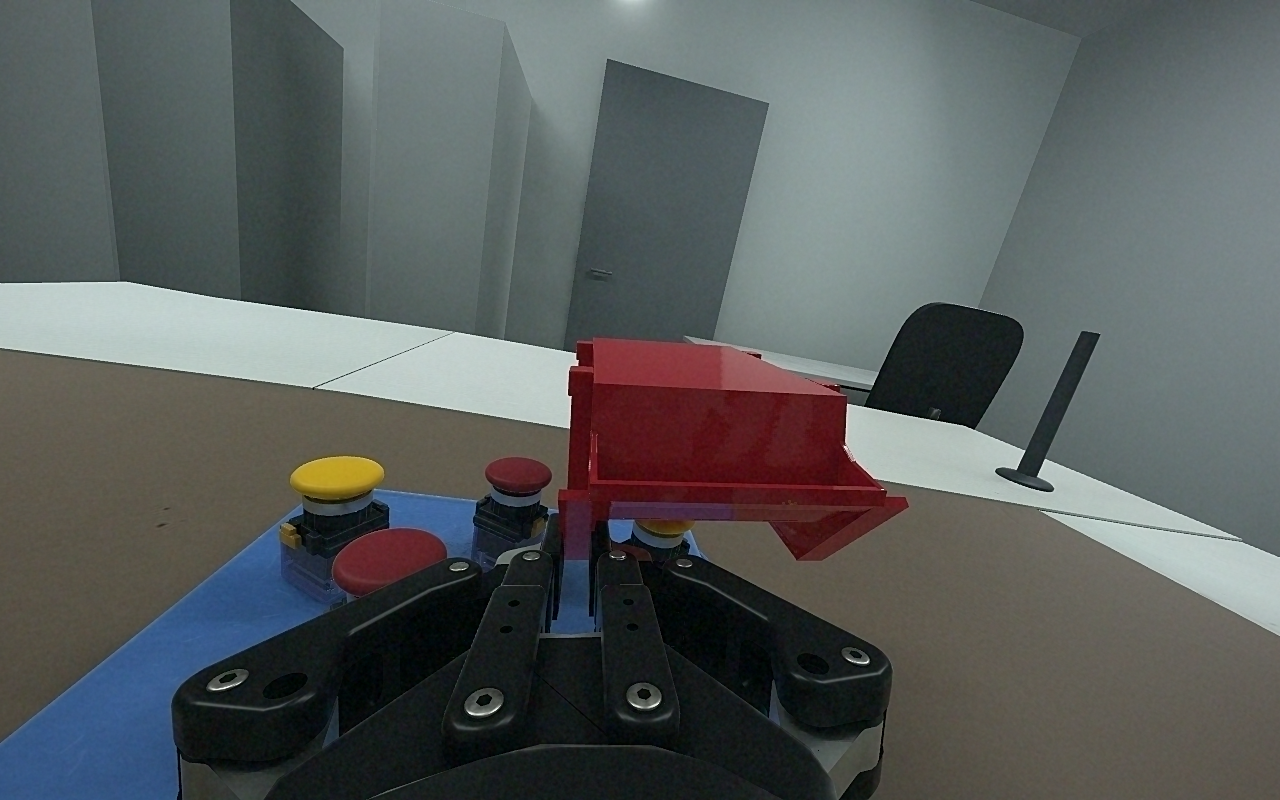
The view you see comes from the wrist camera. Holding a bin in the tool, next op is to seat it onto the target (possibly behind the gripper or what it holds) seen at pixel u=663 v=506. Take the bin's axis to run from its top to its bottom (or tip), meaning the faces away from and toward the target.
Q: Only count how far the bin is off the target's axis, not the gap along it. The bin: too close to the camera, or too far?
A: Too close

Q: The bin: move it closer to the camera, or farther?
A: Farther

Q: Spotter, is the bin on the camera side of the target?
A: Yes

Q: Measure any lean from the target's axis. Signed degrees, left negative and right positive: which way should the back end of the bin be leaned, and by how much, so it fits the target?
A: +7°

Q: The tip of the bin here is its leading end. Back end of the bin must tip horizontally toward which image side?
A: Right

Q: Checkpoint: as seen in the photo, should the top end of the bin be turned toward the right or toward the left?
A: right
